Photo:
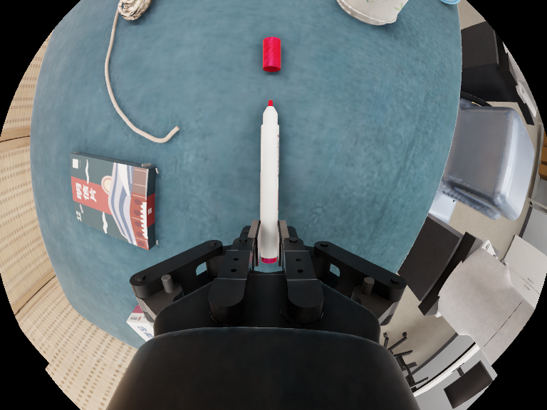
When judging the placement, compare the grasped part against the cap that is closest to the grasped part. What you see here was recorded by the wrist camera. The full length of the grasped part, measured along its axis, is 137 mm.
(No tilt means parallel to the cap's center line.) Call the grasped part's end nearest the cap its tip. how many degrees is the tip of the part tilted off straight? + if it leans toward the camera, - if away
-15.6°
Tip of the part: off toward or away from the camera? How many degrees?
Away, 15.6°
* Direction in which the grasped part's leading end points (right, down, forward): [0.01, -1.00, -0.07]
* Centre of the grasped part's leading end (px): (270, 100)
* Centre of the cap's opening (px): (271, 69)
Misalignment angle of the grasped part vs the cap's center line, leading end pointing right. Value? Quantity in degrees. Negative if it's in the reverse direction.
0.6
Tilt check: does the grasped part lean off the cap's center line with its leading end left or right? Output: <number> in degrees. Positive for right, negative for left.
0.6
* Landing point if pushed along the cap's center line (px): (270, 68)
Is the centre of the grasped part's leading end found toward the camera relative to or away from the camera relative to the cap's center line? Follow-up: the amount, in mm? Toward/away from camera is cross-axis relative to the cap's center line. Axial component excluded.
Hard to tell from this view: somewhere between 11.0 mm toward and 1.0 mm away. I'd look again from closer, or from another side.
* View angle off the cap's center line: 69.8 degrees
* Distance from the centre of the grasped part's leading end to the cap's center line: 2.3 mm
